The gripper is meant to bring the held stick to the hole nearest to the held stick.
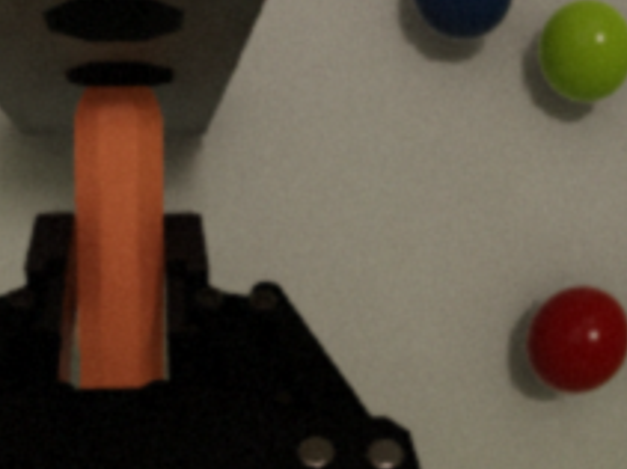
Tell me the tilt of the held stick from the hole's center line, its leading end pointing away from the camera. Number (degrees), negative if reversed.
-14

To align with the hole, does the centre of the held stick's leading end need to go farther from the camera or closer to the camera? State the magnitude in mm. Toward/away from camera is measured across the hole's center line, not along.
Can't tell exactly from this view: somewhere between 11.0 mm closer and 0.0 mm. I'd look again from closer, or from another side.

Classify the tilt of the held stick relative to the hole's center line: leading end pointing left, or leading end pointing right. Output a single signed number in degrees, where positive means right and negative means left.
-1

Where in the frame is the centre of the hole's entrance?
(119, 76)

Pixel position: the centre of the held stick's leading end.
(118, 86)

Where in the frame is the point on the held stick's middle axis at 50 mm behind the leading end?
(121, 310)

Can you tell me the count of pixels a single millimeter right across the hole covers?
4.7

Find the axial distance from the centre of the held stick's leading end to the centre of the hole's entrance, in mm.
1.8 mm

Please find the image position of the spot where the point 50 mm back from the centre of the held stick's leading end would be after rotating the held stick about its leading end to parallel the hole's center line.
(116, 320)

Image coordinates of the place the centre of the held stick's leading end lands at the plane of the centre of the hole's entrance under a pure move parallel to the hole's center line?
(118, 78)

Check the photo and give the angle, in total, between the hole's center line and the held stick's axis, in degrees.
14°
